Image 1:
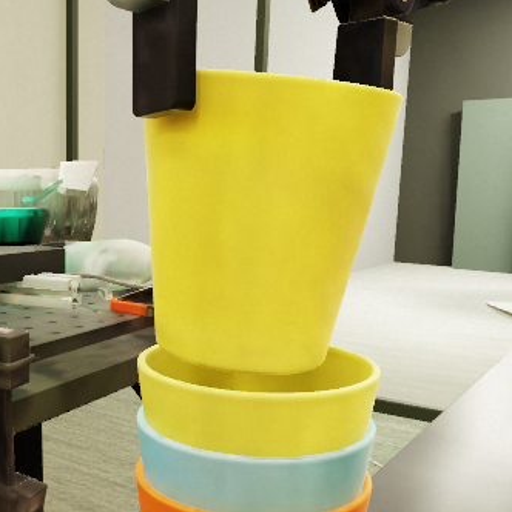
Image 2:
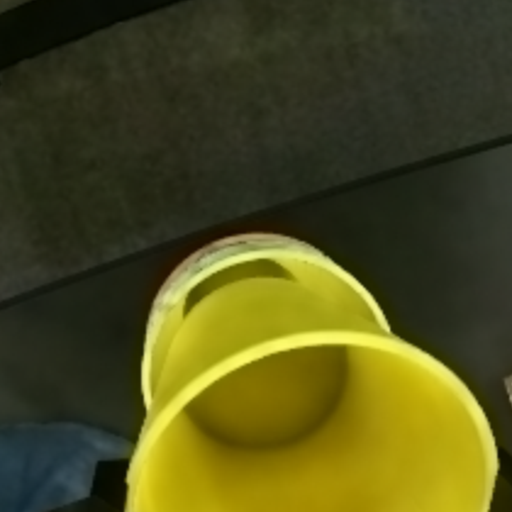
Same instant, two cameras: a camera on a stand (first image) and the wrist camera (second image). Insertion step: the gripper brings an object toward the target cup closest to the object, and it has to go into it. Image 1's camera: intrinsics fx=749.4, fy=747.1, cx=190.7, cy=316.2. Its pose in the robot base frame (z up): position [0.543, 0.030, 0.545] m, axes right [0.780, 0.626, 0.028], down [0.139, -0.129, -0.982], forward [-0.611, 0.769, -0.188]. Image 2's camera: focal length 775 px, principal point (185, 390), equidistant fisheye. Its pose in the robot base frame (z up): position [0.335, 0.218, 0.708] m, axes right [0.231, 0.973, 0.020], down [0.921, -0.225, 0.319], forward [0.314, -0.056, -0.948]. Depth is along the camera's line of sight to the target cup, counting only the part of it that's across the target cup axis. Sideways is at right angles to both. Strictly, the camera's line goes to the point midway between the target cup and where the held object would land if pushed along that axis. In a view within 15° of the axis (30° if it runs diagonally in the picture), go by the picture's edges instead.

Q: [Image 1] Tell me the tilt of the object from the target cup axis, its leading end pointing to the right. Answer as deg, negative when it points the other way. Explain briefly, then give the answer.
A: Leading end at (239, 350)
50 mm back along its center line: (257, 198)
If it were straight, that would be at (245, 197)
The difference has a component of 11.3 px to the right
At about 3.18 px/mm, that's 11.3 / 3.18 = 3.6 mm
Its tail end leans asin(3.6 / 50) = 4° that way, so its leading end points to the left
=> -4

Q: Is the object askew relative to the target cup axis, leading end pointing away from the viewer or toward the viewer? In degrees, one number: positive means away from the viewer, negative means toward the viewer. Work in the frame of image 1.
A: 2

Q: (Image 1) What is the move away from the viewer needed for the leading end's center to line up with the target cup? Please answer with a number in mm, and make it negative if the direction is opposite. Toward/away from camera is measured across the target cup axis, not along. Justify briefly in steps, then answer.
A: Image 1: leading end at (239, 350), target cup at (257, 360)
Image 2: leading end at (260, 366), target cup at (271, 378)
Let g be the gap along the axis, d the offset away from image 1's camera, and s the offset to the right in image 1
s ≈ -6.1 mm
In image 1 it looks 3.1 mm out along the axis: 0.97 g + 0.24 d = 3.1
In image 2 it looks -1.7 mm across the axis (right is positive): 0.91 d + 0.41 s = -1.7
Solving: g = 3.0 mm, d = 0.9 mm
=> -0.9
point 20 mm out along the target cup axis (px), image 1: (260, 300)
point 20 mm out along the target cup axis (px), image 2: (280, 400)
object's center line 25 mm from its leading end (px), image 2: (273, 400)
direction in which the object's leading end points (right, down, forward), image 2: [-0.05, -0.39, 0.92]
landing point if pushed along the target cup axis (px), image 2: (259, 363)
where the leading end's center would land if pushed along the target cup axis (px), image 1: (239, 358)

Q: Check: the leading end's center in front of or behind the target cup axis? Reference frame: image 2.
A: in front

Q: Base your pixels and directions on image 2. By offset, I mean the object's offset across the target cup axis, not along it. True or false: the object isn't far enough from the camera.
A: True
